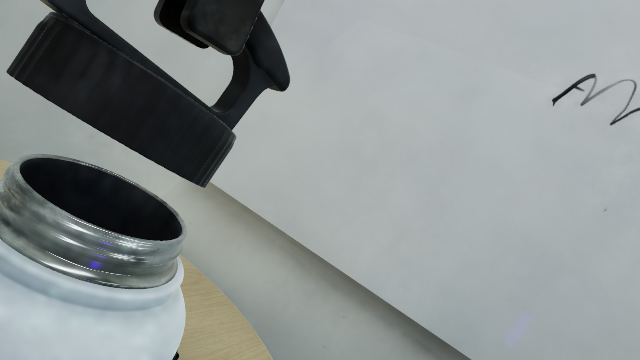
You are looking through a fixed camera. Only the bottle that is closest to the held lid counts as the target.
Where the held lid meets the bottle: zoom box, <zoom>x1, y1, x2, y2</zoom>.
<zoom>0, 0, 360, 360</zoom>
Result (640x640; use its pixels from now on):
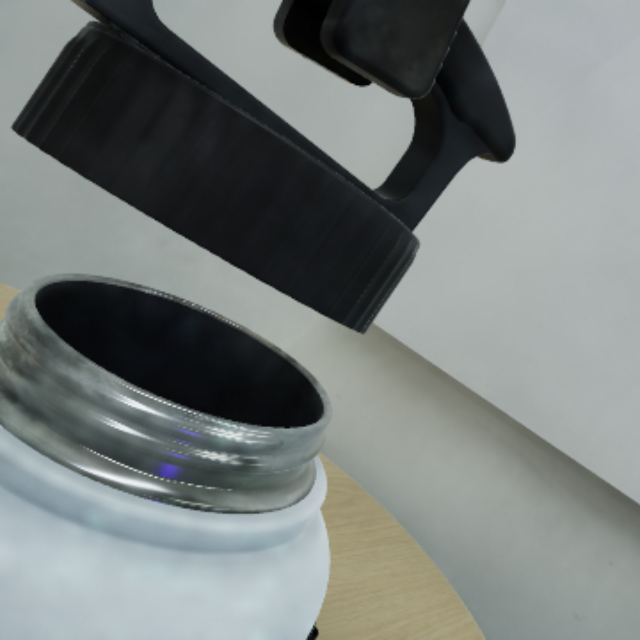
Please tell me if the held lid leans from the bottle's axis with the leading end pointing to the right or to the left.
Left
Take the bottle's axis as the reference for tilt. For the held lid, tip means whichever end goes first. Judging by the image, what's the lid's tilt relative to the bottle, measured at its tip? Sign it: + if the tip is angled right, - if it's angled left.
-5°
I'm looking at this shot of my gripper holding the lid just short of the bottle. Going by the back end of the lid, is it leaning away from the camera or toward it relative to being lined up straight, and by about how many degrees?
Away from the camera, 10°
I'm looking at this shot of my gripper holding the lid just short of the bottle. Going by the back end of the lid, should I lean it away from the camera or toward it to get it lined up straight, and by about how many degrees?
Toward the camera, 10°
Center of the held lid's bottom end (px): [202, 240]
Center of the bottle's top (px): [194, 348]
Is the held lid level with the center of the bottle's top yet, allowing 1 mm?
No
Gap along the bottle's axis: 19.1 mm
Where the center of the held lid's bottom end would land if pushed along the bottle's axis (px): [155, 329]
